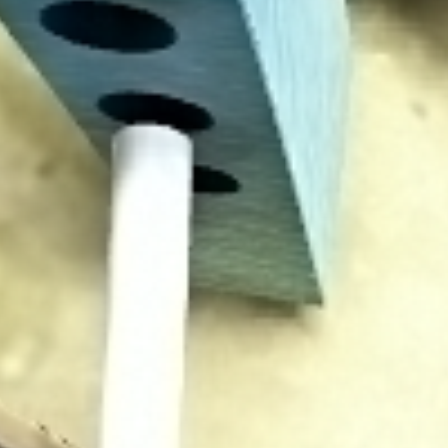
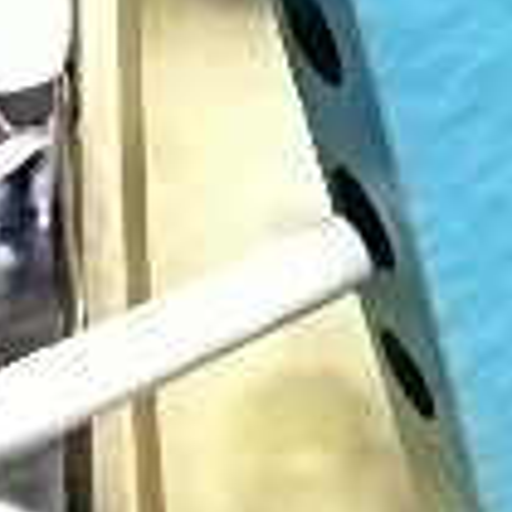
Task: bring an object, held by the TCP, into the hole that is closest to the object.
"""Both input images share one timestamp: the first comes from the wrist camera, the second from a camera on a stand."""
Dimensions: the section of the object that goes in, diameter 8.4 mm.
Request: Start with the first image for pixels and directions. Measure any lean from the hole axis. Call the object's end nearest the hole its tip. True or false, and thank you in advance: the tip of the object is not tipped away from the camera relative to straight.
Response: False
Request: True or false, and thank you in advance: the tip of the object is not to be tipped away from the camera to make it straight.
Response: True
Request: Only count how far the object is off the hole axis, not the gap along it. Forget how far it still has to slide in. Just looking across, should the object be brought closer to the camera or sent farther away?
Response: closer
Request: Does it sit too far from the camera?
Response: Yes.
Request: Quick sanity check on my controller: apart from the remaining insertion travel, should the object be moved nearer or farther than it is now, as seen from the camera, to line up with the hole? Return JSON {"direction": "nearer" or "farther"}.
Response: {"direction": "nearer"}
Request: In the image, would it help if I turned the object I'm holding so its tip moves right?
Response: Yes
